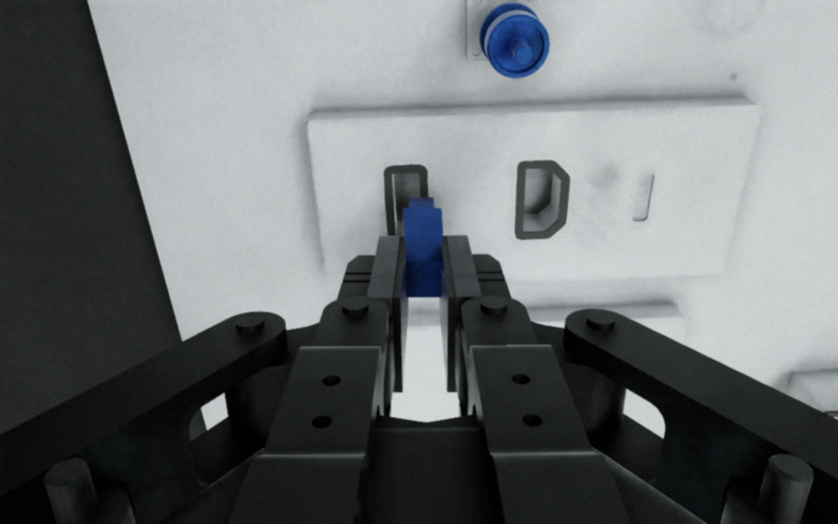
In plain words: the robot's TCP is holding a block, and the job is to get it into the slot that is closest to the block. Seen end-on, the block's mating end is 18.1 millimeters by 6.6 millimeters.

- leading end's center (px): (421, 227)
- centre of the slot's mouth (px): (407, 206)
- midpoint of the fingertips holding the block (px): (423, 283)
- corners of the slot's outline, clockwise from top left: (391, 173), (419, 172), (422, 237), (395, 238)
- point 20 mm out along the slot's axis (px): (406, 240)
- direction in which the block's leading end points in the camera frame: [-0.02, -0.50, 0.87]
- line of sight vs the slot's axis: 25°

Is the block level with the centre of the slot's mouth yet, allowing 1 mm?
no
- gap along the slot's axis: 5.5 mm
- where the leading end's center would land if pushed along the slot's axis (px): (420, 218)
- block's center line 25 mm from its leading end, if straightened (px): (422, 274)
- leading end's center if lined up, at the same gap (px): (407, 214)

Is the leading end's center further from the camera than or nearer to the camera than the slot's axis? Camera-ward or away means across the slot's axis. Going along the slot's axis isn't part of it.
further

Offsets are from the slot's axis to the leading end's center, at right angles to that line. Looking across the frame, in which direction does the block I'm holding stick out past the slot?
To the right.

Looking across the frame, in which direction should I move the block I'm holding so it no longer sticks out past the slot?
To the left.

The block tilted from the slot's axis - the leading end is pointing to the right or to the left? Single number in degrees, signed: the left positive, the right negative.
1

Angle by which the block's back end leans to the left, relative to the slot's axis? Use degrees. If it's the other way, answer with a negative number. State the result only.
-1

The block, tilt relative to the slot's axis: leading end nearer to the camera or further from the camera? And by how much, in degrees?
0°

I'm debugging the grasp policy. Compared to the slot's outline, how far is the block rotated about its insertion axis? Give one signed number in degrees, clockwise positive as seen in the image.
2°

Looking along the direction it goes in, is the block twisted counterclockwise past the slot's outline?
No.
